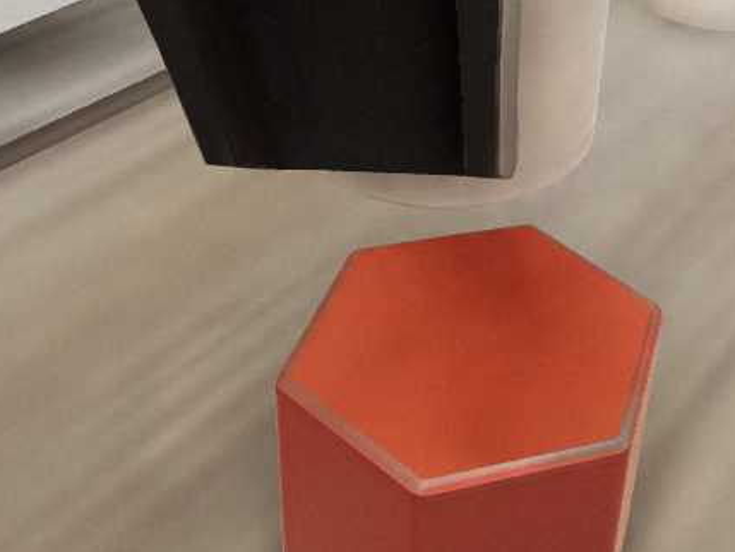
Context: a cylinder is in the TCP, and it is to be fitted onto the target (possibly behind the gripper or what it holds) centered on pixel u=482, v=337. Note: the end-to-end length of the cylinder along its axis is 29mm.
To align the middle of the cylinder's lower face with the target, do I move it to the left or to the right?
right
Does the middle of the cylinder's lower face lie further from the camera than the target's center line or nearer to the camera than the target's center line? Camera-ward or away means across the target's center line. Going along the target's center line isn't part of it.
further
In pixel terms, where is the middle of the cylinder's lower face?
(448,123)
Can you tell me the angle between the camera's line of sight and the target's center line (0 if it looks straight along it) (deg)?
45.1
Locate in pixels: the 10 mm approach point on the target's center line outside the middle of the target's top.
(487,269)
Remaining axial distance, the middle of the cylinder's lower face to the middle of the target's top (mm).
26.8 mm
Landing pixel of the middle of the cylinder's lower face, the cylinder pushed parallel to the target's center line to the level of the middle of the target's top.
(438,318)
